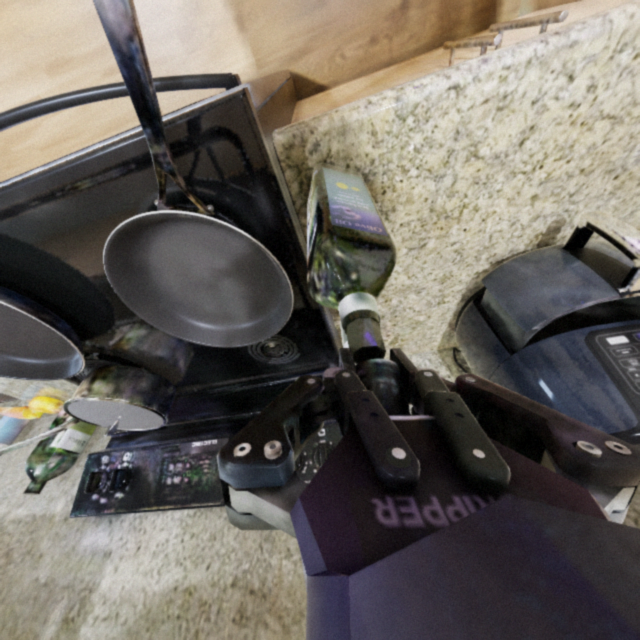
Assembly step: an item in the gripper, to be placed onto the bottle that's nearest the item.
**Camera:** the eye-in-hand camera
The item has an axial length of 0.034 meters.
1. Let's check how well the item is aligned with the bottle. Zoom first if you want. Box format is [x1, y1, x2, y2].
[330, 320, 430, 420]
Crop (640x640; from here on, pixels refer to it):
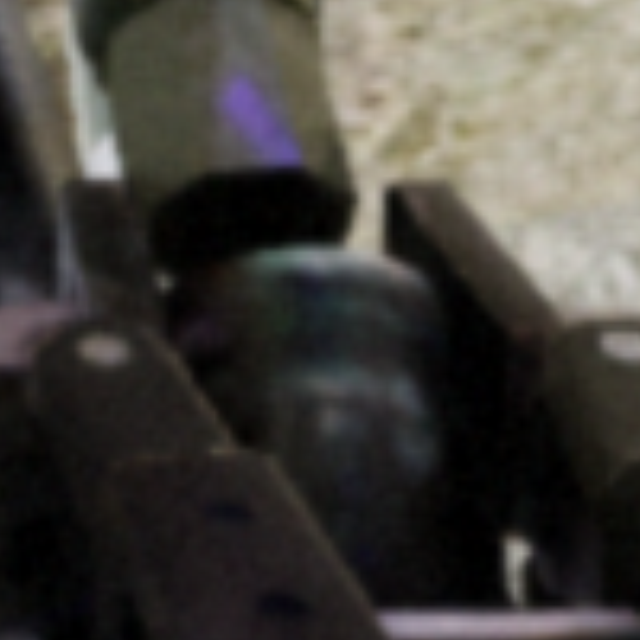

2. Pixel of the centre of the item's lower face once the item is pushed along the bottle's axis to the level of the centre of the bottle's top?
[259, 215]

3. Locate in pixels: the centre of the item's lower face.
[284, 329]

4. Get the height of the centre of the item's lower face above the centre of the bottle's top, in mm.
14.0 mm

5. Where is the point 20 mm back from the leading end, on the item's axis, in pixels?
[319, 520]

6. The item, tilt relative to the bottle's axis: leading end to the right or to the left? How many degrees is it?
Right, 2°

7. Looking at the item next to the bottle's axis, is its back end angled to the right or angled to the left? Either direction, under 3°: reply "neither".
neither

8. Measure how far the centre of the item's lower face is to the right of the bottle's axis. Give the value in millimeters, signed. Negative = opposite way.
2.2

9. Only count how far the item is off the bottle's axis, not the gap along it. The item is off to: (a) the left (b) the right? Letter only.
b

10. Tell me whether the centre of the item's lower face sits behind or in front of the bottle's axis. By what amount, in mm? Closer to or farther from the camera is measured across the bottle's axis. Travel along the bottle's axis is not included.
In front, 2.8 mm

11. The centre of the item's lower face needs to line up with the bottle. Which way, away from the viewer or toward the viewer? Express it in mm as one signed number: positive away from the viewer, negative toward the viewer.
2.8

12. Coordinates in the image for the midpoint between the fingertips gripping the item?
[252, 257]

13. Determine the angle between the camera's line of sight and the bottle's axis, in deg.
58°

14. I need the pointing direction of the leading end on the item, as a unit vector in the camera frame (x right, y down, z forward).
[0.00, -0.74, 0.67]

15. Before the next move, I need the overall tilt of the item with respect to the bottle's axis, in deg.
2°
